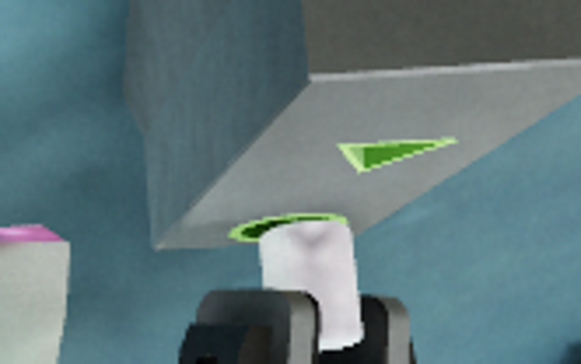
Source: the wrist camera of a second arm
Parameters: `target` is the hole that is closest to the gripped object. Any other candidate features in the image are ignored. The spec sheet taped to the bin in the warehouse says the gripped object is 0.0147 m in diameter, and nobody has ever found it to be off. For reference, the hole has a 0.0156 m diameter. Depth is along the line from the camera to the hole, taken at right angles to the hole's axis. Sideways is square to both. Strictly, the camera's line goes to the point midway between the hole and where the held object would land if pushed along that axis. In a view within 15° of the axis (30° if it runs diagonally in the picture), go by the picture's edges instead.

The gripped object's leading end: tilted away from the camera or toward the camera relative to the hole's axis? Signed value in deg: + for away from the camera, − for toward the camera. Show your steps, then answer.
If it were straight, the gripped object would be seen about 77° from end-on
It's seen about 76° from end-on
Its tail end leans 77 - 76 = 1° toward the camera, so its leading end points away from the camera
So: +1
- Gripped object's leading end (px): (303, 230)
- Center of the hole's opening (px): (287, 228)
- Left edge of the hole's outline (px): (240, 233)
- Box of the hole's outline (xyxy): [240, 216, 334, 239]
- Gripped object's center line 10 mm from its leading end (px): (309, 284)
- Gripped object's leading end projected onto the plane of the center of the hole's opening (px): (303, 223)
